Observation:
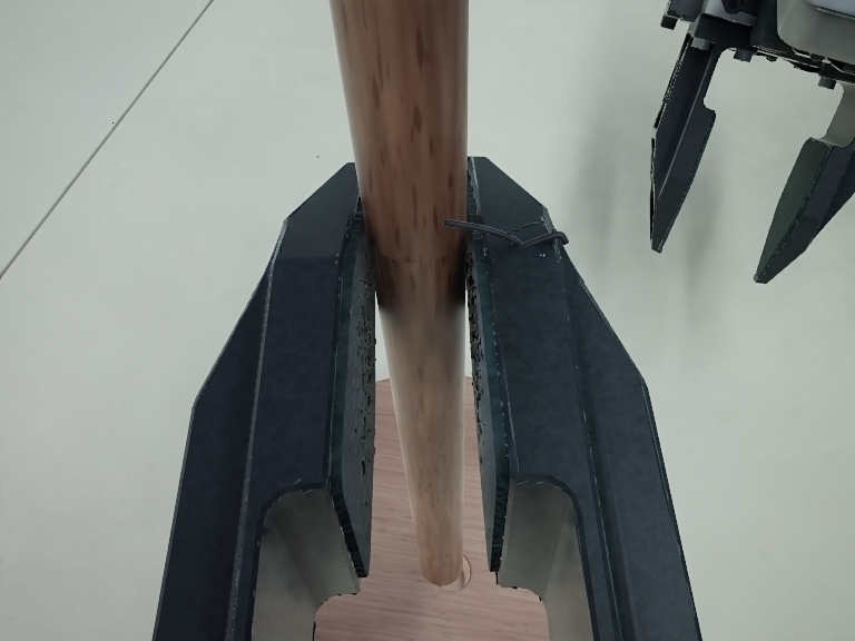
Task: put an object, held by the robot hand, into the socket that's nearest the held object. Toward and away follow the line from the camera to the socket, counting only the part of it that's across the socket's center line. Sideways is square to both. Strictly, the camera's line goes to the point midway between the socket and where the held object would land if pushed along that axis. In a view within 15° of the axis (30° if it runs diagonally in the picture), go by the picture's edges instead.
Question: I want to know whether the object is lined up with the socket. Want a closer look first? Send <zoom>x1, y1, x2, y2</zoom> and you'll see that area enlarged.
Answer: <zoom>340, 431, 550, 641</zoom>
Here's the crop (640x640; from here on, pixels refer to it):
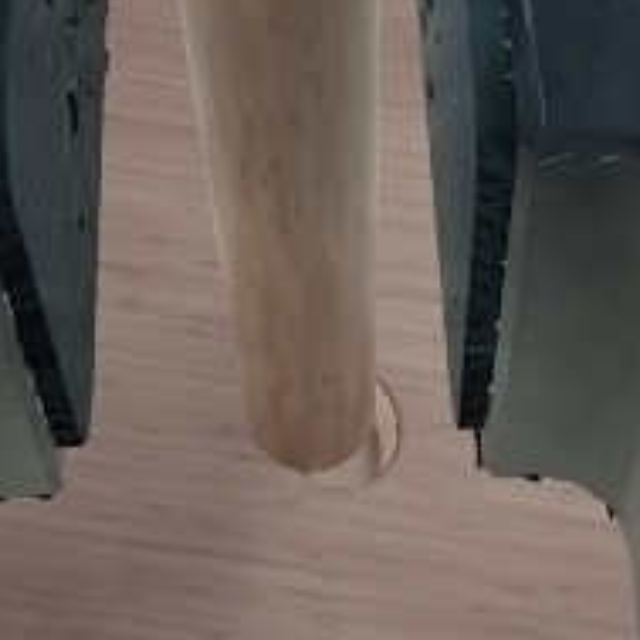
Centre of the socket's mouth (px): x=338, y=423
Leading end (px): x=310, y=407
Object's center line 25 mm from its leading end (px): x=304, y=326
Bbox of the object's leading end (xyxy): [244, 341, 375, 474]
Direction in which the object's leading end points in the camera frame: [0.03, 0.52, 0.85]
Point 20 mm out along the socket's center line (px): x=369, y=365
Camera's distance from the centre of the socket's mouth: 27.0 cm
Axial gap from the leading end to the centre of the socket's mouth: 35.0 mm

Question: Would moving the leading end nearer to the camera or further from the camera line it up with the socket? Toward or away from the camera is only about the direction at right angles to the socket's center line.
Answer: Further

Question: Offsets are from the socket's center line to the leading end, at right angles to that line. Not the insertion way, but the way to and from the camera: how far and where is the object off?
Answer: 11.5 mm too close to the camera

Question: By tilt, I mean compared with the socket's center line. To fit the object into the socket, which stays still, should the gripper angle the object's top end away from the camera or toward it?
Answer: Angle the top end 6 degrees away from the camera.

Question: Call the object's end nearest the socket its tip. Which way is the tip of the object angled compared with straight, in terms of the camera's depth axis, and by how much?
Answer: Away from the camera, 6°

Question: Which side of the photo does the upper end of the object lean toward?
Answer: The left.
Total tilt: 9 deg
